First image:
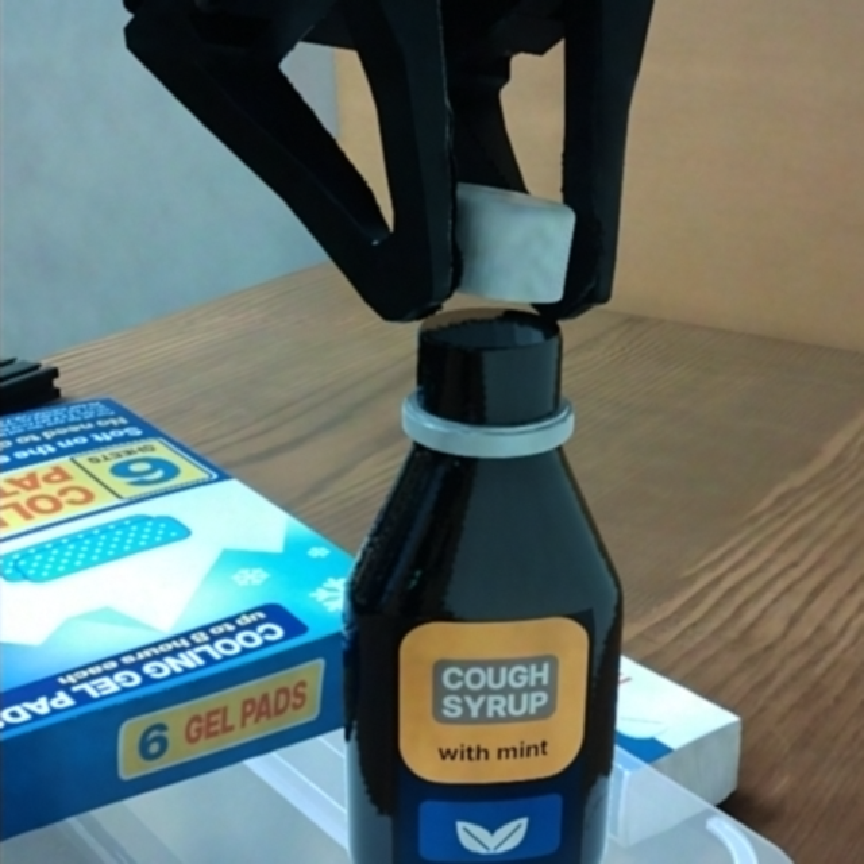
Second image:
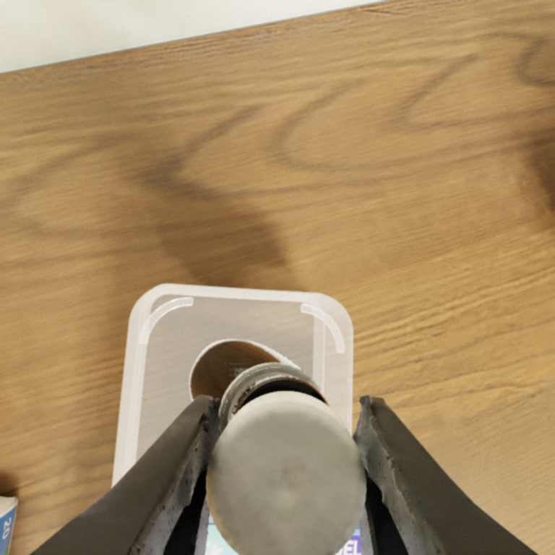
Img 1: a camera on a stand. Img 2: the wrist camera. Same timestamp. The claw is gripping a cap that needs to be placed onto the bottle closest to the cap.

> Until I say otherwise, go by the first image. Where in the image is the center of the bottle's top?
(490, 326)

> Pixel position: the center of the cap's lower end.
(474, 283)

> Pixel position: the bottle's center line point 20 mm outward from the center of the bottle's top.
(493, 210)

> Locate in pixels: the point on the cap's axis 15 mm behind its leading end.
(489, 196)

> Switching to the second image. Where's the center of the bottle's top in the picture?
(284, 431)

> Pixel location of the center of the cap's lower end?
(286, 462)

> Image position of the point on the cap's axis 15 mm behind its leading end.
(285, 485)

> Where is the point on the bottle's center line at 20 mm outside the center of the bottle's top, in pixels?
(302, 455)

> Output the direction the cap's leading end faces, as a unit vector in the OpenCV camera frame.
[0.03, 0.15, 0.99]

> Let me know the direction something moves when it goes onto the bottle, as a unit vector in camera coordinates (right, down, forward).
[-0.16, 0.14, 0.98]

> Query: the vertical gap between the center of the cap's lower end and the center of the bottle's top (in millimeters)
6.4 mm

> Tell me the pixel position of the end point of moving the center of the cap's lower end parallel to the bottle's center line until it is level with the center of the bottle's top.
(281, 454)

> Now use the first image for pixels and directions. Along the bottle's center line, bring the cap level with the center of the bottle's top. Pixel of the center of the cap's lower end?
(473, 318)

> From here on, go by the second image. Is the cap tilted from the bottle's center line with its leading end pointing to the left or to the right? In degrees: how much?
right, 11°

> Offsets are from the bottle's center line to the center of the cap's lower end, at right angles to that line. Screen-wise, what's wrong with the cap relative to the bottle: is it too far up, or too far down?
It's too far down on the screen.

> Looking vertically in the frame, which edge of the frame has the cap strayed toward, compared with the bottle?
The bottom edge

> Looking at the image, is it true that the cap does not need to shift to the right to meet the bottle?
No

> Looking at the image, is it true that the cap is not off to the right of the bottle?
Yes

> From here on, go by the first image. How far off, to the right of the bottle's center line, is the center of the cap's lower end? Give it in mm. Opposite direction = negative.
-2.9

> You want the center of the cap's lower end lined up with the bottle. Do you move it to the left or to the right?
right
